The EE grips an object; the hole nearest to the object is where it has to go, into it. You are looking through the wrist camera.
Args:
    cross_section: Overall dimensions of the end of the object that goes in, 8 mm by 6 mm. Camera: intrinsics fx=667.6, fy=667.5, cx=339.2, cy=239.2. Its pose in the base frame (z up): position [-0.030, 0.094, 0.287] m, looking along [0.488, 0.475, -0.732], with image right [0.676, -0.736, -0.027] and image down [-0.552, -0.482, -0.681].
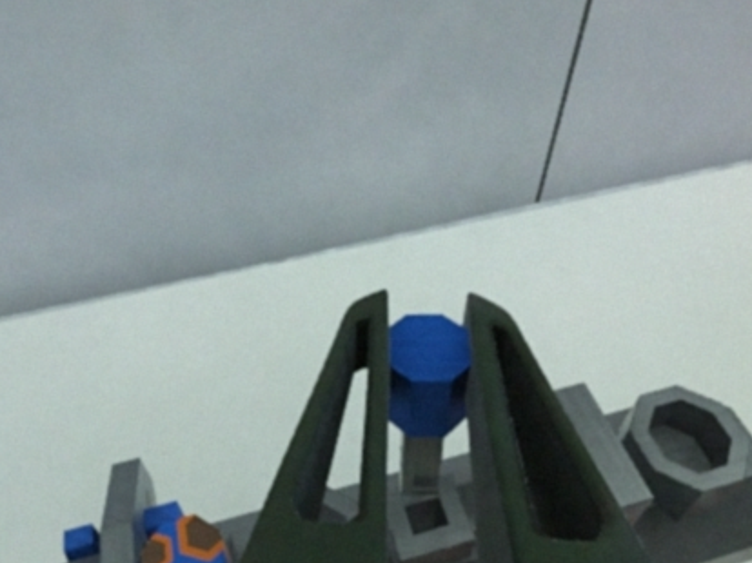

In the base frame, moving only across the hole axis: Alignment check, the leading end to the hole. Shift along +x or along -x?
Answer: +x

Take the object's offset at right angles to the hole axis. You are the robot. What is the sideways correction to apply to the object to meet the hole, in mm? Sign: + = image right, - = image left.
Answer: +2.8 mm

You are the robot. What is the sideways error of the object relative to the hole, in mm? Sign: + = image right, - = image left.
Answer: -2.8 mm

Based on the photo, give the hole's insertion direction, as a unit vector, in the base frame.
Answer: [0.00, 0.00, -1.00]

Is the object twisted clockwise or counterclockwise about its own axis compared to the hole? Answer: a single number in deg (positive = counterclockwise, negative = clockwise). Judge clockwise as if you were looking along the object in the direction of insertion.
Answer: -16

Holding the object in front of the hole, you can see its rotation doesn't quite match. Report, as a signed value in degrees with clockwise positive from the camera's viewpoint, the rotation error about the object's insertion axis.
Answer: +16 degrees

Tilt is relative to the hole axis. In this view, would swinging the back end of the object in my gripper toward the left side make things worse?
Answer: Yes

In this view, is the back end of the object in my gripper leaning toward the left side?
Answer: Yes

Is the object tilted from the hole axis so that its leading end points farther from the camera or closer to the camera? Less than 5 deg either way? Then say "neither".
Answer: Closer

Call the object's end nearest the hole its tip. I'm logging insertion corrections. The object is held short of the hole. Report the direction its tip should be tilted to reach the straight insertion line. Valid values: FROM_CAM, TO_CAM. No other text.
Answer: FROM_CAM

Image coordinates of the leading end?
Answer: (418, 483)

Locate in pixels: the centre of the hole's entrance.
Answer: (426, 515)

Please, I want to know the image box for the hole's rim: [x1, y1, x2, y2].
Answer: [403, 496, 449, 535]

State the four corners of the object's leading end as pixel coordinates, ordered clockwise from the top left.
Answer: (399, 470), (436, 470), (439, 496), (400, 496)

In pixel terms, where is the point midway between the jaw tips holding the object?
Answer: (425, 316)

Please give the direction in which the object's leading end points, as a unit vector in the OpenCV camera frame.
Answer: [0.03, 0.80, 0.60]

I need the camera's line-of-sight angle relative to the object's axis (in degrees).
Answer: 33

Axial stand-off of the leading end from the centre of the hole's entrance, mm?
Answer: 15.4 mm

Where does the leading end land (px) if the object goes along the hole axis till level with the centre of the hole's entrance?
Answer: (414, 511)

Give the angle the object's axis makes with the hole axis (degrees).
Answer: 10
